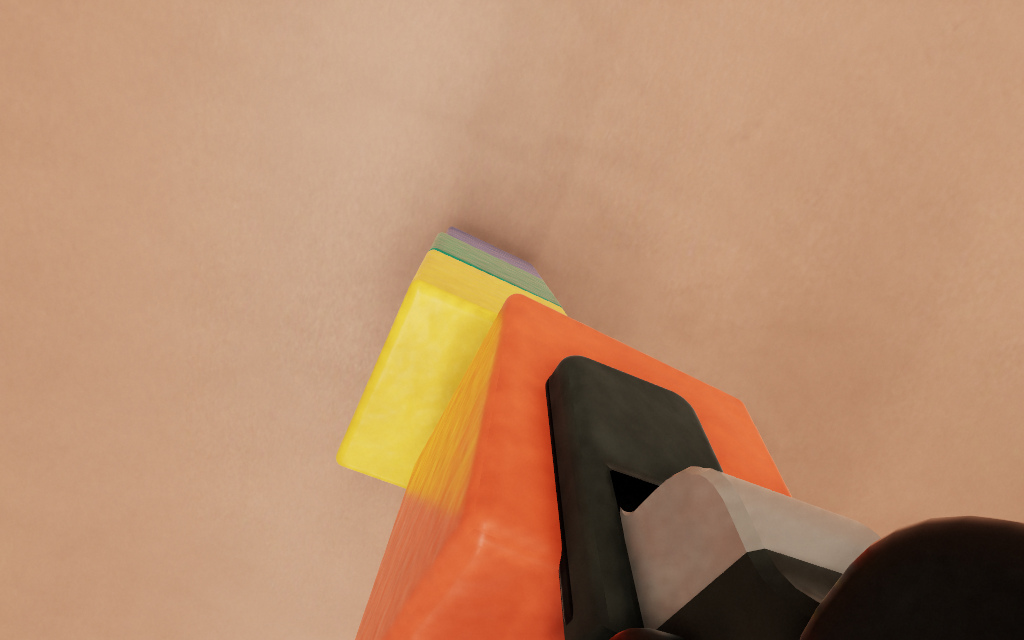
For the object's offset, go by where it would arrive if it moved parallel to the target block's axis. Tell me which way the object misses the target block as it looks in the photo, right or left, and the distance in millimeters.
Right, 21.4 millimeters
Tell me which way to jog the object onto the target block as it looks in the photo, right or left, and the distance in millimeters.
Left, 21.4 millimeters
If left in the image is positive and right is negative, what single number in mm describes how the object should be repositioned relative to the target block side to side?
+21.4 mm
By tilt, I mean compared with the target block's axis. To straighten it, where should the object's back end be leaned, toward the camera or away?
It should be leaned toward the camera.
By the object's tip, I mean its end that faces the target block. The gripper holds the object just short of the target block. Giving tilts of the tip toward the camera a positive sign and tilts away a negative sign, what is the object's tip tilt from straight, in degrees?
+11°
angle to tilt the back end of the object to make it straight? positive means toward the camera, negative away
+11°
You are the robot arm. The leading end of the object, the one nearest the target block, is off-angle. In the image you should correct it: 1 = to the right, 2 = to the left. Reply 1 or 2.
2
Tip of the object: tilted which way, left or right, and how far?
11° to the right
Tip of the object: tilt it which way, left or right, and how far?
11° to the left
